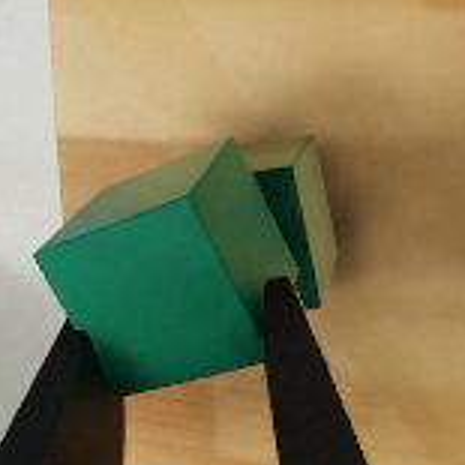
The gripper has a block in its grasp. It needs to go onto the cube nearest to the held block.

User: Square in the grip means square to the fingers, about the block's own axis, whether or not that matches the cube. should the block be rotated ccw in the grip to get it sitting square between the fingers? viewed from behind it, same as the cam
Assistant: no
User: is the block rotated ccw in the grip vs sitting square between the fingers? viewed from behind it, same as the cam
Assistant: yes
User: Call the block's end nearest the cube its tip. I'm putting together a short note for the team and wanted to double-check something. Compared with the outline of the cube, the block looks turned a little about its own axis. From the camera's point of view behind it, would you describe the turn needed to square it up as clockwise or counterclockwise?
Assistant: Clockwise
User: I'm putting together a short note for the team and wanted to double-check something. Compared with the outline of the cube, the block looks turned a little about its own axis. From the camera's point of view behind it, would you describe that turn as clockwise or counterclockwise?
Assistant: Counterclockwise
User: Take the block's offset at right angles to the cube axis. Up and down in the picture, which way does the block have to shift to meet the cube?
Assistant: Down
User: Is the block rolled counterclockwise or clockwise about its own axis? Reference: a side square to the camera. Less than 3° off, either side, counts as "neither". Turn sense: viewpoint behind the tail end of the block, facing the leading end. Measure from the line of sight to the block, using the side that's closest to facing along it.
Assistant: clockwise
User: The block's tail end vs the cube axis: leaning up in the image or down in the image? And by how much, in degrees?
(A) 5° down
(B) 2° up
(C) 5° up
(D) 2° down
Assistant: A
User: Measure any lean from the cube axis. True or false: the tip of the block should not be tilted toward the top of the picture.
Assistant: True
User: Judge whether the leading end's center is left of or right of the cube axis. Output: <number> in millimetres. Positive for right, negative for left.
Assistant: -5.9
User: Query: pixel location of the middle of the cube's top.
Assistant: (234, 250)
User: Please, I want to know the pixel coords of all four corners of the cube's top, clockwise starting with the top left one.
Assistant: (147, 188), (292, 165), (321, 310), (181, 323)
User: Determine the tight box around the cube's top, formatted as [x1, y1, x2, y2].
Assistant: [147, 165, 321, 323]
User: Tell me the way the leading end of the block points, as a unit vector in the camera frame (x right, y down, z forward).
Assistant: [0.28, -0.27, 0.92]
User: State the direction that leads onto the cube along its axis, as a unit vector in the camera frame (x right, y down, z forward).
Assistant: [0.31, -0.18, 0.93]
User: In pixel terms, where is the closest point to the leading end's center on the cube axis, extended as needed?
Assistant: (228, 257)
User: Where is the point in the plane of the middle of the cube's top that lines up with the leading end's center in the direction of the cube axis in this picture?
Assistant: (205, 223)
